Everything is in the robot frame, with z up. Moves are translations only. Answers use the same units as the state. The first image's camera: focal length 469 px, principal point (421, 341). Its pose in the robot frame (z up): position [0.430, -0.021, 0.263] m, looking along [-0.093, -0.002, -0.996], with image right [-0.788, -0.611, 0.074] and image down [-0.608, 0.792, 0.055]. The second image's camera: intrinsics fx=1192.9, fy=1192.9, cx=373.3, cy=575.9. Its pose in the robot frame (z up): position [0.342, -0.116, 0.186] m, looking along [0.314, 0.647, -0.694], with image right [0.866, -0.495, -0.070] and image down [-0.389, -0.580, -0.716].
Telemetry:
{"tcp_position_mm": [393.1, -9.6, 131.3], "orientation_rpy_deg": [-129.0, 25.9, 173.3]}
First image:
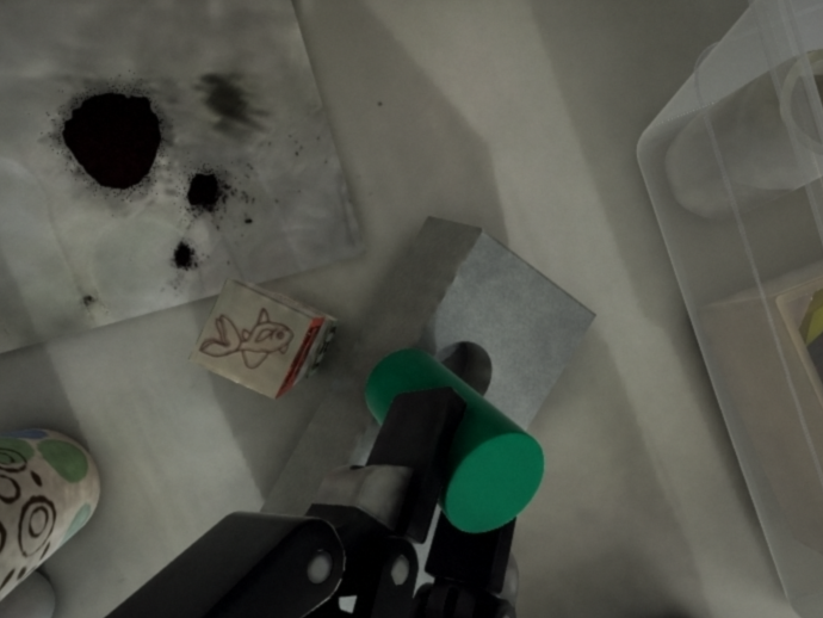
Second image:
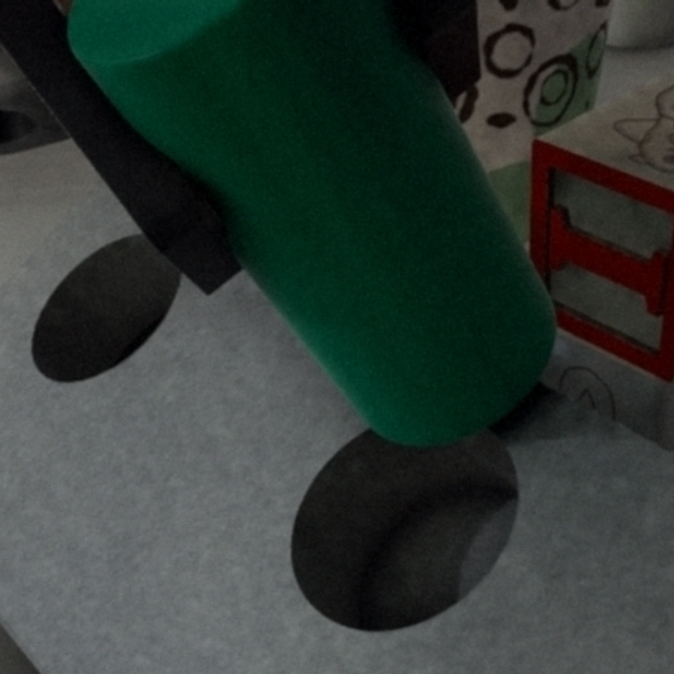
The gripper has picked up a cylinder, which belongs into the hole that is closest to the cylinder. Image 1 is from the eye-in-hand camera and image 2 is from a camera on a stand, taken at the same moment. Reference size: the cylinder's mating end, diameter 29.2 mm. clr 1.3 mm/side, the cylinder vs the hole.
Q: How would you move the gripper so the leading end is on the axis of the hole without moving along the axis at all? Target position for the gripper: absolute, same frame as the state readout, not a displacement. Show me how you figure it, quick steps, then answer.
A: Now at [393.1, -9.6, 131.3]
Move by [-17.0, -12.6, -8.7]
x: 393.1 - 17.0 = 376.1
y: -9.6 - 12.6 = -22.2
z: 131.3 - 8.7 = 122.6
Answer: [376.1, -22.2, 122.6]
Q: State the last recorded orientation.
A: [-129.0, 25.9, 173.3]
